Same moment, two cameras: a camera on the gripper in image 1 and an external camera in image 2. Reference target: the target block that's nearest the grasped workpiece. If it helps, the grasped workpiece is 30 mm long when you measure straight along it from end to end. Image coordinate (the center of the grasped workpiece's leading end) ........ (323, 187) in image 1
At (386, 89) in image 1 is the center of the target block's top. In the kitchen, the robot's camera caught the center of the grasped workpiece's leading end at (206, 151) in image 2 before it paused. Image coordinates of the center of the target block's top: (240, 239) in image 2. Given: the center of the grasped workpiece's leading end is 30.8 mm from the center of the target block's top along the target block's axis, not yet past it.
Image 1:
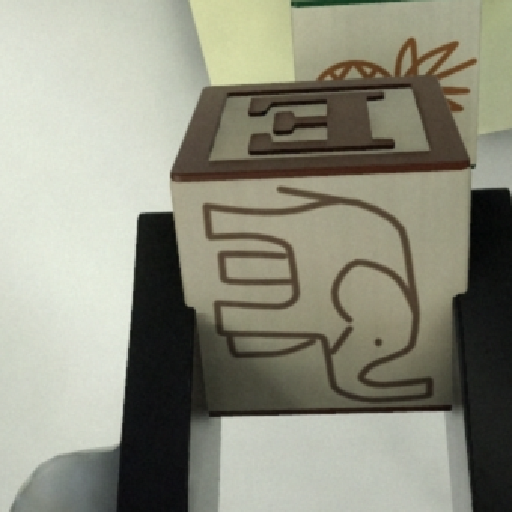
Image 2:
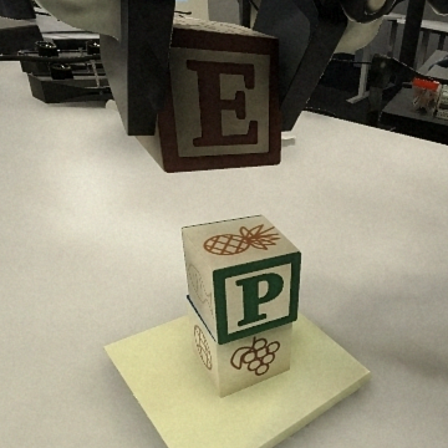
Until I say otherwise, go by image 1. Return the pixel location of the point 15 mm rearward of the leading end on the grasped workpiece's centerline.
(324, 238)

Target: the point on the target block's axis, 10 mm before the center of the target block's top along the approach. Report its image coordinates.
(390, 110)

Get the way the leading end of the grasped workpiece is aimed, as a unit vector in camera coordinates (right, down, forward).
[0.04, -0.45, 0.89]

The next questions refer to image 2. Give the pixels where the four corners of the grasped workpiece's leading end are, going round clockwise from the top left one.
(133, 137), (237, 134), (281, 165), (164, 174)

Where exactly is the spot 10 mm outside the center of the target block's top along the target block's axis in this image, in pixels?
(240, 211)

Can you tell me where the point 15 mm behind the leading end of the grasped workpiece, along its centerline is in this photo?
(202, 91)

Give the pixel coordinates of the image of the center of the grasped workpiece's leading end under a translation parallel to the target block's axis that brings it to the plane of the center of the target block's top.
(213, 249)

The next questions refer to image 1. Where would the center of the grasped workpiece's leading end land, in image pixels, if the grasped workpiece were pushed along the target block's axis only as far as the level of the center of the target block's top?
(325, 109)

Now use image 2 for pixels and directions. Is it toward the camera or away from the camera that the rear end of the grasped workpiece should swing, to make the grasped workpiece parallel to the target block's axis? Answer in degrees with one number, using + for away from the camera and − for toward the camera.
-1

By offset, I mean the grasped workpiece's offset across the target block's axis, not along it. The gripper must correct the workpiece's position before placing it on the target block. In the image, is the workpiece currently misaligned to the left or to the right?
To the left

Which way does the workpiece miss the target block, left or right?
left

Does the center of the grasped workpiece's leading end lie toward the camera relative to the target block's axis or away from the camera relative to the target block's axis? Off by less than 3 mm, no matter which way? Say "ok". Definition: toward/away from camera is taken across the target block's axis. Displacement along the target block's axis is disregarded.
Toward

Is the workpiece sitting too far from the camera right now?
No

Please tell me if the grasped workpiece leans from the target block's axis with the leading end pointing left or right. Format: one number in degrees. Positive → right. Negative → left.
0

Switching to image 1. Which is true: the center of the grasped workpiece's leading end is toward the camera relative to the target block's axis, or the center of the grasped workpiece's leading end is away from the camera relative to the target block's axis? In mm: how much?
2.5 mm away
